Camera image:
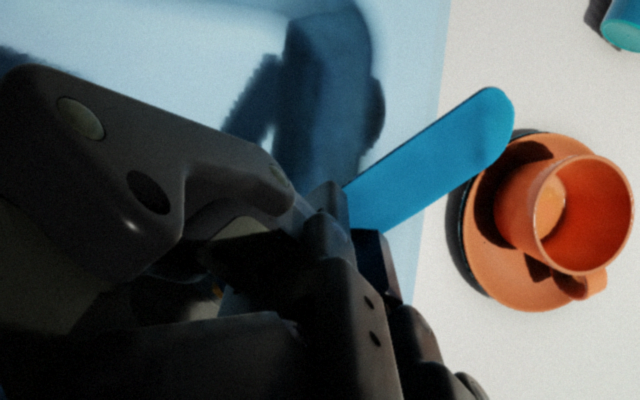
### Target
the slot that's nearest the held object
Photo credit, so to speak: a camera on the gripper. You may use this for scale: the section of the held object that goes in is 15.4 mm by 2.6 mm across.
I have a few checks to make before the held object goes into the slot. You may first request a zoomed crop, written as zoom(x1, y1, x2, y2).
zoom(160, 250, 260, 350)
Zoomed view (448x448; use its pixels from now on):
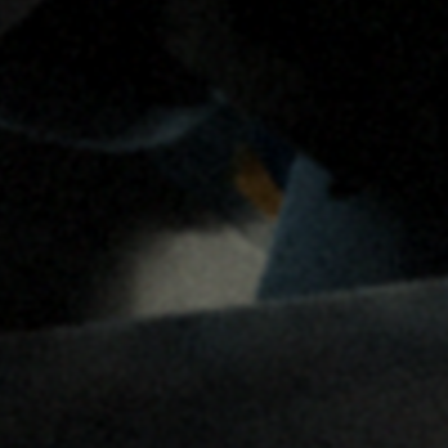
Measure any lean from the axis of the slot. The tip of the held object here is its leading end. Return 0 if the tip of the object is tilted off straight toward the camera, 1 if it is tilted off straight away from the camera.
1
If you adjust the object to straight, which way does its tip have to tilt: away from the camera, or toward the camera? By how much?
Toward the camera, 4 degrees
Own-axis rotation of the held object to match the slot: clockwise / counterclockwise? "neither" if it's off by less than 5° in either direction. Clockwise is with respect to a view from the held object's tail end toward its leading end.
Counterclockwise
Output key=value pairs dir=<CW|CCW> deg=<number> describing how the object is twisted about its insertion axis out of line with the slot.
dir=CW deg=10
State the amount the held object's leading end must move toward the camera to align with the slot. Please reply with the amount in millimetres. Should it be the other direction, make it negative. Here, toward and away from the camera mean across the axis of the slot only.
-2.3
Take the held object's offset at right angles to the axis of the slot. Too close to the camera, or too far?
Too close.
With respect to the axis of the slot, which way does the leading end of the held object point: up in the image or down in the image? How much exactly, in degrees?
Up, 5°
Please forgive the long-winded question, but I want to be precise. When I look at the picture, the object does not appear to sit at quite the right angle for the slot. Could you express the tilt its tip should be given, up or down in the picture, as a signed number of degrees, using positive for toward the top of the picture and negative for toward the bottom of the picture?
-5°
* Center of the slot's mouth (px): x=331, y=239
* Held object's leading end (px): x=296, y=196
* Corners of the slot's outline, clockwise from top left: x=250, y=148, x=424, y=291, x=412, y=330, x=234, y=185
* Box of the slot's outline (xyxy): [234, 148, 424, 330]
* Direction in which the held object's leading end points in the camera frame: [-0.74, 0.51, 0.44]
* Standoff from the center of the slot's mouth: 1.7 mm
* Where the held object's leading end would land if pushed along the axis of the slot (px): x=282, y=209
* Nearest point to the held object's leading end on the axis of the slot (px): x=346, y=227
